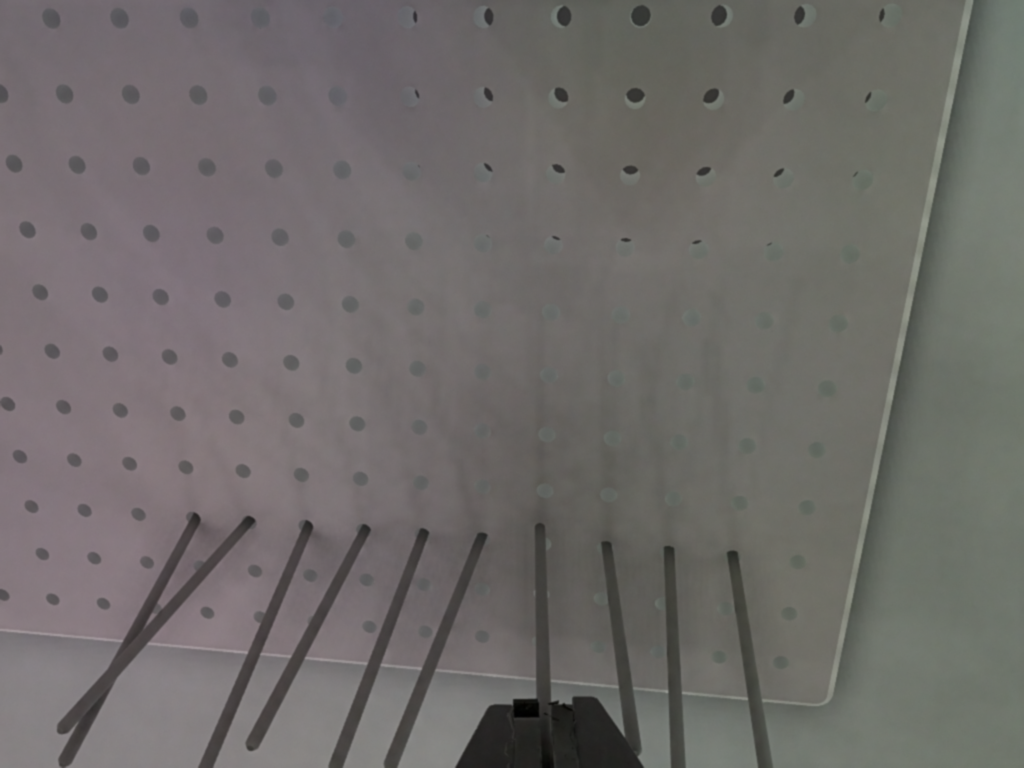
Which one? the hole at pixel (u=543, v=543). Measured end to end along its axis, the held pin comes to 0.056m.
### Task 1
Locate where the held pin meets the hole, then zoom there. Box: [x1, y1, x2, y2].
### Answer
[430, 450, 640, 660]
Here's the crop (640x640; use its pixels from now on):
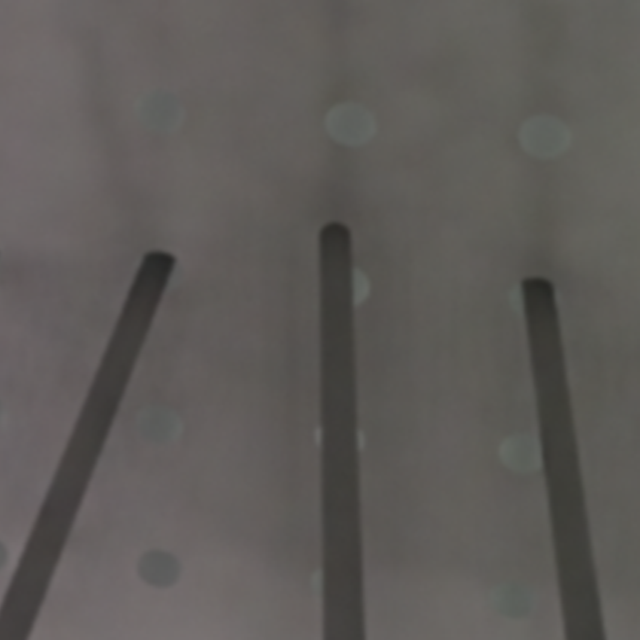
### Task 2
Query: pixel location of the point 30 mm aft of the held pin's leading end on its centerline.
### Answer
[342, 571]
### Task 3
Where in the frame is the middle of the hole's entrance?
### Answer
[345, 285]
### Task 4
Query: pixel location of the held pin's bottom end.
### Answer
[334, 231]
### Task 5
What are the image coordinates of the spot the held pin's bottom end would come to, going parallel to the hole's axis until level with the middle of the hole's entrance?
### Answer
[336, 223]
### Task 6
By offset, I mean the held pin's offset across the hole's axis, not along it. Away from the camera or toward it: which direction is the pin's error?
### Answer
Toward the camera.
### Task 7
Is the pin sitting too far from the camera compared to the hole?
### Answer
No
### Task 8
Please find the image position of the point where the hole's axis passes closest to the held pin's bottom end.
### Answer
[343, 294]
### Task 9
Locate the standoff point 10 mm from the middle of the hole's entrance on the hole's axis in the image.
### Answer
[323, 397]
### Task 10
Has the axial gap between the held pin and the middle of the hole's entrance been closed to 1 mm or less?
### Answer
yes
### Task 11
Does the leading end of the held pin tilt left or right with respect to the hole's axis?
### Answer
left
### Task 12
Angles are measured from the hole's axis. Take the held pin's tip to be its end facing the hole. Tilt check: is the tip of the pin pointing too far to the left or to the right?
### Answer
left
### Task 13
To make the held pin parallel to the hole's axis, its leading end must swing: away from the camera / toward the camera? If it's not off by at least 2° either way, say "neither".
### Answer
toward
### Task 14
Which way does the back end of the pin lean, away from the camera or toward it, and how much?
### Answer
Toward the camera, 6 degrees.
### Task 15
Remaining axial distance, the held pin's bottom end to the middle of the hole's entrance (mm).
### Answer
0.8 mm
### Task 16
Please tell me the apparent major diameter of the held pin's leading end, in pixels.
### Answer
33 px
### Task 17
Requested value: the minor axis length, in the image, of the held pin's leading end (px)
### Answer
29 px
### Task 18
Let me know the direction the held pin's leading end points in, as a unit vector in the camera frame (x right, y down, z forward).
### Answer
[0.02, -0.32, 0.95]
